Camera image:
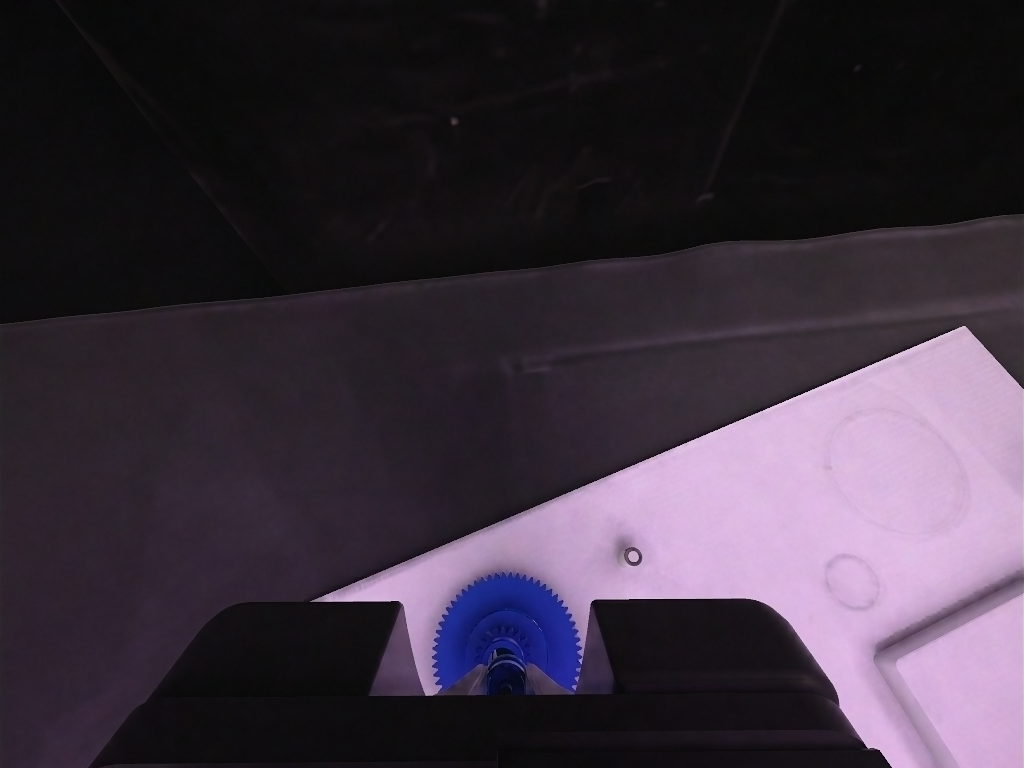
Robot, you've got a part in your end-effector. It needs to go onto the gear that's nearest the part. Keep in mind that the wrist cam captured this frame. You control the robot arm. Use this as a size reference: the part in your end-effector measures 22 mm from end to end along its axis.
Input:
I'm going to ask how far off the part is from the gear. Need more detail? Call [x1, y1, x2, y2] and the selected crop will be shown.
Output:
[440, 610, 570, 740]
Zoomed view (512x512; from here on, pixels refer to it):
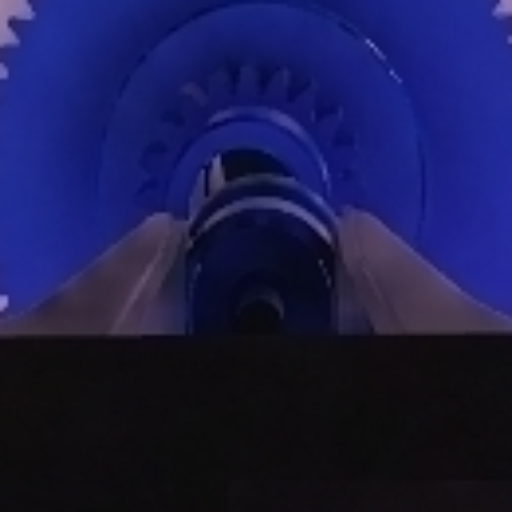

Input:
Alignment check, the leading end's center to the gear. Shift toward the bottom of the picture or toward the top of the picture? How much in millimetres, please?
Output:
up, 2.5 mm

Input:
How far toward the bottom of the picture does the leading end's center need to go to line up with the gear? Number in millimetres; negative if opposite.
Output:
-2.5

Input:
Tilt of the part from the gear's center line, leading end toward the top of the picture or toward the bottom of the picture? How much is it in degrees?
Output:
up, 0.1°

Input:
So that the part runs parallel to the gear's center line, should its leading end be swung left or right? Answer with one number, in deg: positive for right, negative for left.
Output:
1.1

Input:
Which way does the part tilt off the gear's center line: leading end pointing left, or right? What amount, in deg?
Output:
left, 1.1°

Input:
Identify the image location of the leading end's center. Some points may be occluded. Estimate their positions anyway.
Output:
[263, 276]

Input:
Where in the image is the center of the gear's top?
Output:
[245, 212]

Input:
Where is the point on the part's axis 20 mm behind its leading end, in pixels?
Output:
[259, 325]

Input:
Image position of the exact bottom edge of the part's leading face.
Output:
[263, 382]

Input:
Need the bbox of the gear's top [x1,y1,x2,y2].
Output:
[161, 115, 329, 312]

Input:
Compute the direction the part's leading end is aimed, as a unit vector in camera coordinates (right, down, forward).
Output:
[0.00, 0.40, 0.92]

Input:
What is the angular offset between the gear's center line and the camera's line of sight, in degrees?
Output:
7.4°

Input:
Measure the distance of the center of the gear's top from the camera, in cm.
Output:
19.4 cm

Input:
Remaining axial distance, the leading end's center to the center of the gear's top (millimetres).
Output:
Can't tell exactly when looking along the axis: about 13 to 33 mm. A side view would settle it.

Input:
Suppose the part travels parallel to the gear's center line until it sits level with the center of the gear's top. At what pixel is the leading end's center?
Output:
[269, 245]

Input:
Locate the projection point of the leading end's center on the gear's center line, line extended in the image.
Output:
[237, 239]
